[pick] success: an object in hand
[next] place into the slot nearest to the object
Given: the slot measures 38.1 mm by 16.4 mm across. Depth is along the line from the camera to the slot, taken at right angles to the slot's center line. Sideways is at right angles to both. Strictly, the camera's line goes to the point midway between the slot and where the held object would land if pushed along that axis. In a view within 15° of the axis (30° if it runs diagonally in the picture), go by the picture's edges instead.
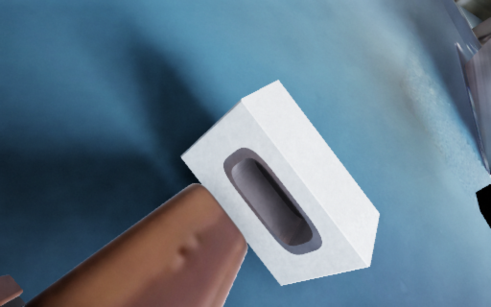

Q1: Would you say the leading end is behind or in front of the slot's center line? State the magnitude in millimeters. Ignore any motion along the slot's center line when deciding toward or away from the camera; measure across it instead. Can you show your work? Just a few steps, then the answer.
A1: Leading end at x=217, y=216, slot at x=270, y=203
Gap along the axis ≈ 3.2 mm
Pushed straight in, it lands at x=222, y=212
Its miss has a component of 39.0 px away from the viewer
Scale that way ≈ 1.74 px/mm
Offset = 39.0 / 1.74 = 22.4 mm
Final answer: 22.4 mm behind
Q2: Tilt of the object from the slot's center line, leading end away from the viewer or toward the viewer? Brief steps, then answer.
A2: If it were straight, the object would be seen about 52° from end-on
It's seen about 41° from end-on
Its tail end leans 52 - 41 = 11° toward the viewer, so its leading end points away from the viewer
Final answer: Away
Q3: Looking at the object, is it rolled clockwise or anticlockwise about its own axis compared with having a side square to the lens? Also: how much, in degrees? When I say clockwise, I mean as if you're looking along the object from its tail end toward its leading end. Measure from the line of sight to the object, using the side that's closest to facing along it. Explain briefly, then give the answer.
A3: Across its leading end, its midline runs from x=194, y=185 to x=241, y=247
Square to the camera, that would run from x=187, y=191 to x=248, y=242
So it's rolled about 17° clockwise
Final answer: 17° clockwise
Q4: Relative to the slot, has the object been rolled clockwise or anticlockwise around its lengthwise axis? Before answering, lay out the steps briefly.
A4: Across its leading end, its midline runs from x=194, y=185 to x=241, y=247
Matched to the slot, that would run from x=193, y=186 to x=242, y=246
So it's rolled about 2° clockwise
Final answer: Clockwise
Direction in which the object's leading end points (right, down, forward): [0.34, -0.32, 0.88]
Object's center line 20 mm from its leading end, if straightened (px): x=186, y=249
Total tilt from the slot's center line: 12°
